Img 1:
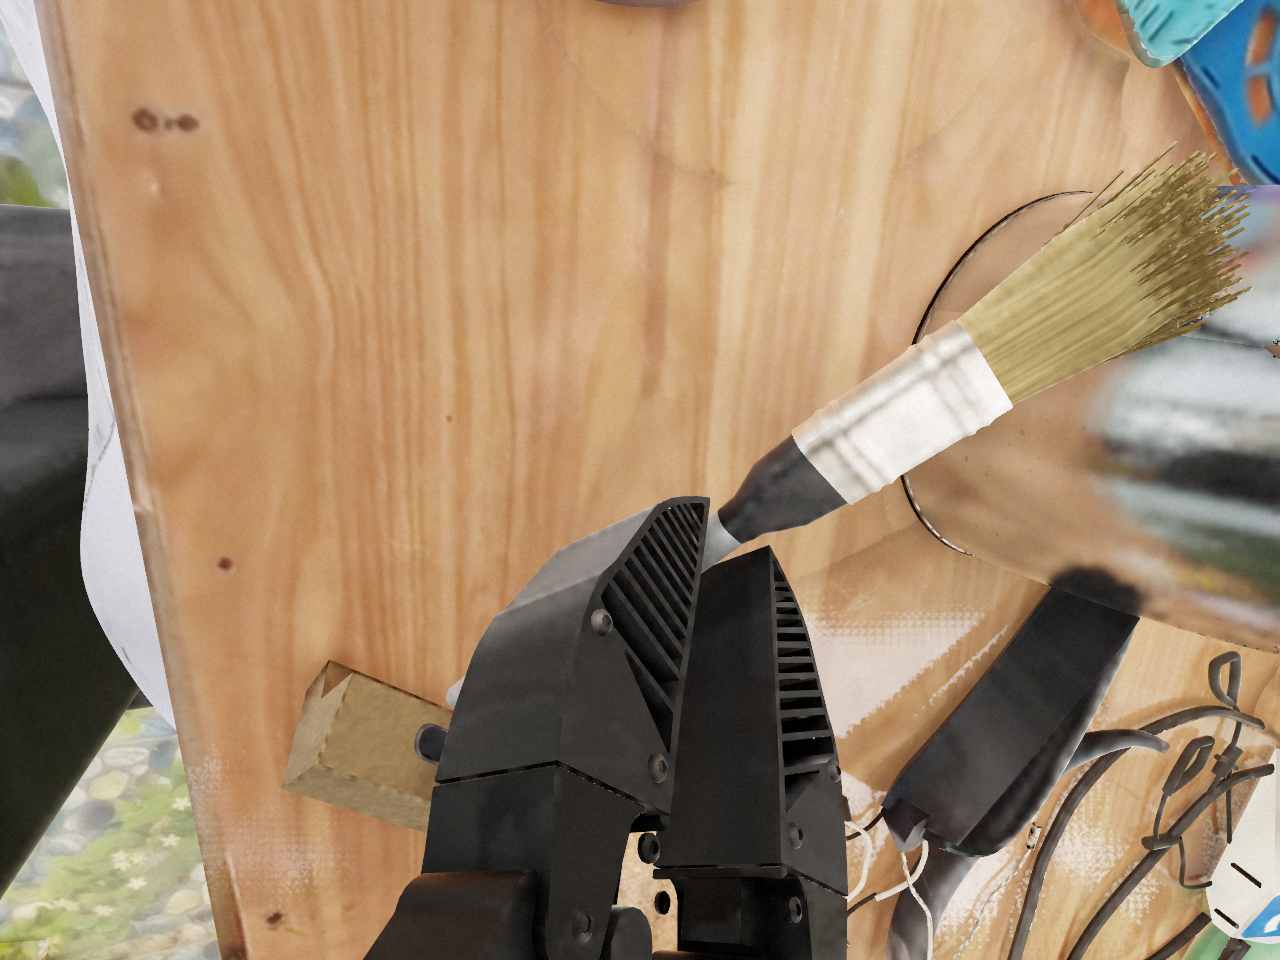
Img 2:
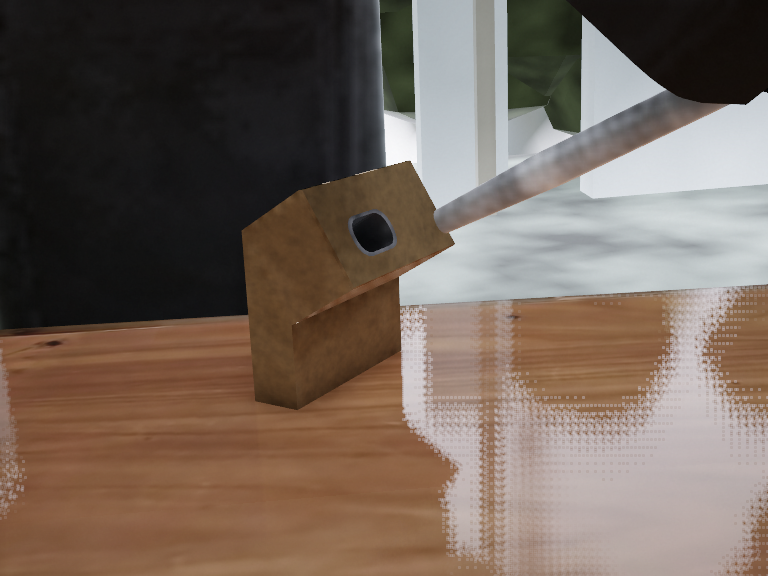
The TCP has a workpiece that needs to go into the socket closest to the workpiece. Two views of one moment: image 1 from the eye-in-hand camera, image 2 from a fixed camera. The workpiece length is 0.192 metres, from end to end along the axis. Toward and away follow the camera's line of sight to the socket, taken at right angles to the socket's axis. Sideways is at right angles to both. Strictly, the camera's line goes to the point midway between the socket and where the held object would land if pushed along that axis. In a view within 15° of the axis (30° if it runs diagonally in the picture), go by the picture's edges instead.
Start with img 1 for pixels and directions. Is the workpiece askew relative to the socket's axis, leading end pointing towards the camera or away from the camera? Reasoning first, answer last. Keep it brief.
If it were straight, the workpiece would be seen about 36° from end-on
It's seen about 43° from end-on
Its back end leans 43 - 36 = 7° away from the camera, so its leading end points towards the camera
Answer: towards
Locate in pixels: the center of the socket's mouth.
(442, 746)
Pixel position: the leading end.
(460, 700)
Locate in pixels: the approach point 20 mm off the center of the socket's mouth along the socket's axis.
(480, 723)
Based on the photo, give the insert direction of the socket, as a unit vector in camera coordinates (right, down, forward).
[-0.69, 0.54, 0.49]
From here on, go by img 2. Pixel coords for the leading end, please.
(446, 219)
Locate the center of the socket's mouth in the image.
(373, 232)
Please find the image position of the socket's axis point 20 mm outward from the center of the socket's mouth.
(435, 193)
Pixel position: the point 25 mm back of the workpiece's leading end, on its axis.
(531, 177)
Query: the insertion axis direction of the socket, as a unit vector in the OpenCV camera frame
[-0.70, 0.40, 0.58]
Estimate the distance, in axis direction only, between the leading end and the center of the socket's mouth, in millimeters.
16.0
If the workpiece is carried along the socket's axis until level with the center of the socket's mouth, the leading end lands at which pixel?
(397, 248)
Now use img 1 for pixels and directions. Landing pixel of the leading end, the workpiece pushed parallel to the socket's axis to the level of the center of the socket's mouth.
(430, 720)
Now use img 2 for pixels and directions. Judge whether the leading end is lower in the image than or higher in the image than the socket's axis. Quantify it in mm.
6.4 mm lower
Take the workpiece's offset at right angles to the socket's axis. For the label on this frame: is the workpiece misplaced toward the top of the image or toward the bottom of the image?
Bottom
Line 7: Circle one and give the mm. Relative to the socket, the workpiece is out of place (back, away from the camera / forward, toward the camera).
Back, away from the camera, 5.1 mm
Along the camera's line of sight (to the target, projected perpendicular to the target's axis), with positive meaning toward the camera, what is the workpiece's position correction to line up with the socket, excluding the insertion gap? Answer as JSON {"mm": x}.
{"mm": 5.1}
